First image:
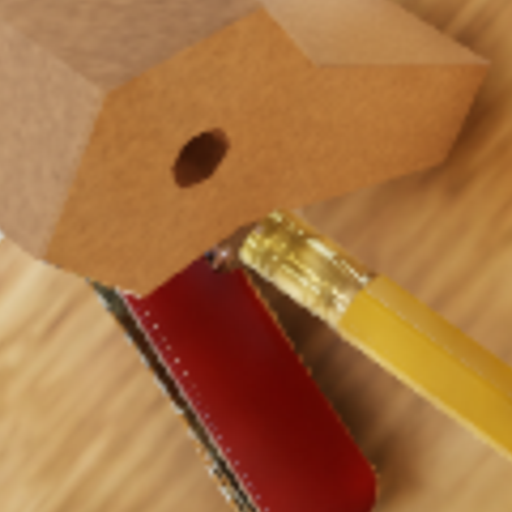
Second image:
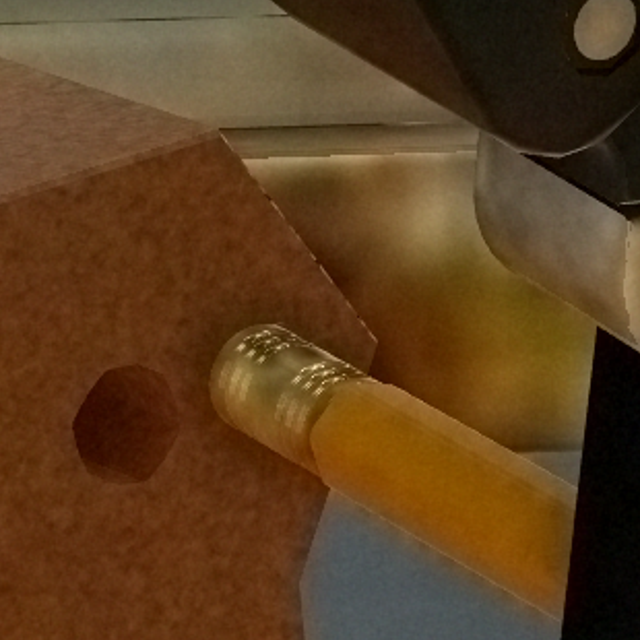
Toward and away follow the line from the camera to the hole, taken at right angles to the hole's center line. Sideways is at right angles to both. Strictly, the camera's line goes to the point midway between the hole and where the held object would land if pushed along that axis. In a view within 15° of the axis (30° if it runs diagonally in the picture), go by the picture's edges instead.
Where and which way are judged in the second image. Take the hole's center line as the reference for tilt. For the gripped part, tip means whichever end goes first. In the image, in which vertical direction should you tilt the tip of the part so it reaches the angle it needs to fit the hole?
Down
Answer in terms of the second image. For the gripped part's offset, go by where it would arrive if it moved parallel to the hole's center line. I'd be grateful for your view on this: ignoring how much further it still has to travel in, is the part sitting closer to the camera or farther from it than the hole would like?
closer
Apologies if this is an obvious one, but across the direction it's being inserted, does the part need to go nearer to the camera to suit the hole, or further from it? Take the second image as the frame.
further
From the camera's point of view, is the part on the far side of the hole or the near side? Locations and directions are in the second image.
The near side
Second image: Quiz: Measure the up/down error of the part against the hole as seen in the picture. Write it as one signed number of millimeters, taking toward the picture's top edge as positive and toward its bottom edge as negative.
+6.3 mm
